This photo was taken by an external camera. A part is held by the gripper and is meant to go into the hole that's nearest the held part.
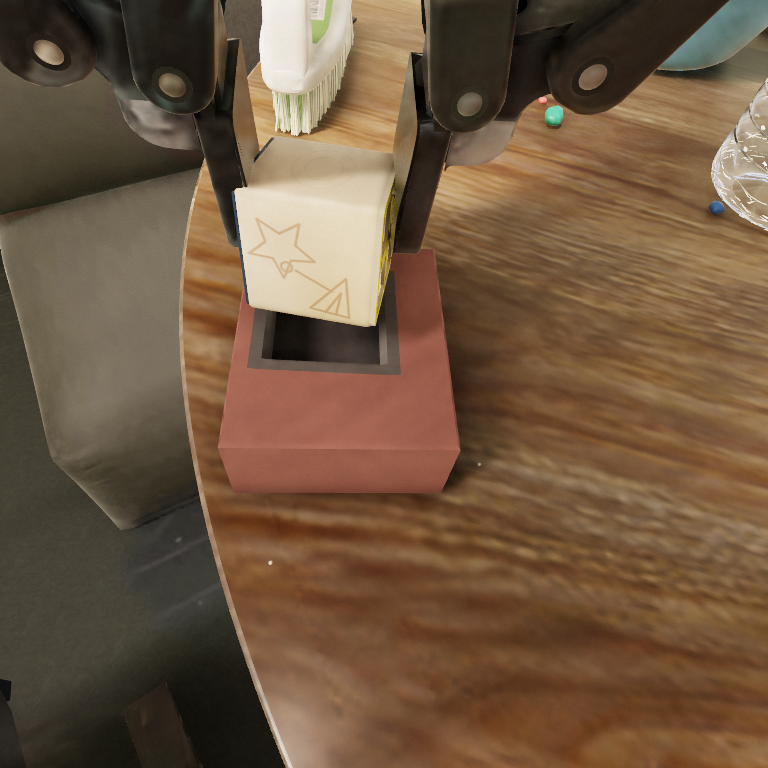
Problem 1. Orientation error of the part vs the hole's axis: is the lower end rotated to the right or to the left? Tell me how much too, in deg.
0°
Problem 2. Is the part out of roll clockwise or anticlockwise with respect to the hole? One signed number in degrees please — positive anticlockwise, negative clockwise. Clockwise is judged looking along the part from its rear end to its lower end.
-11
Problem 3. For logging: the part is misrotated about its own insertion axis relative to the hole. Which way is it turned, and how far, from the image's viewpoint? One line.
clockwise 11 degrees
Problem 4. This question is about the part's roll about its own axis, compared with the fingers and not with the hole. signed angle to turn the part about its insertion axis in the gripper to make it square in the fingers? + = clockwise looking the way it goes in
-12°
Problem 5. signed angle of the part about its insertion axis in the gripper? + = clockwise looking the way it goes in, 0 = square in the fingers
+12°
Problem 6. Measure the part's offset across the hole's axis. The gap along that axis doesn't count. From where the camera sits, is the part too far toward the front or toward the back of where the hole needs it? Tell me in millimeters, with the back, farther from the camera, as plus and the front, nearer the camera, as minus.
+1.5 mm
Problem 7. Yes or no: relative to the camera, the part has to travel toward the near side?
Yes
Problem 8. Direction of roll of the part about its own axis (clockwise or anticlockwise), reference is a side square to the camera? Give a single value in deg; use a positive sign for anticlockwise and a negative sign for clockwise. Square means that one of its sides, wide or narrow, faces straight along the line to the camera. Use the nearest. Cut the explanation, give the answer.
-12
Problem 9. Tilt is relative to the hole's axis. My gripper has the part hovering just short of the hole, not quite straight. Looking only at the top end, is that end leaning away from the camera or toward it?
Away from the camera.
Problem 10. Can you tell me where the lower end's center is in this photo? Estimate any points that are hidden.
(324, 284)
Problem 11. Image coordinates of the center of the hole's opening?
(326, 315)
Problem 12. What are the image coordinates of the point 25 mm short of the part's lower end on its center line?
(324, 189)
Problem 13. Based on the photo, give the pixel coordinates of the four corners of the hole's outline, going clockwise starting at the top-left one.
(271, 270), (383, 275), (387, 364), (260, 361)
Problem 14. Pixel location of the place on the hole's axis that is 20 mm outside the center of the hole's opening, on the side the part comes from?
(327, 258)
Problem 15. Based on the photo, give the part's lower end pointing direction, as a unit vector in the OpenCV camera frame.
[-0.09, 0.71, 0.70]
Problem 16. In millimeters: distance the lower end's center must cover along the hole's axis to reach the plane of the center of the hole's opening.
9.9 mm
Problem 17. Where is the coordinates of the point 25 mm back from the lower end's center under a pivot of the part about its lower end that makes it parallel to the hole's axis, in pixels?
(323, 201)
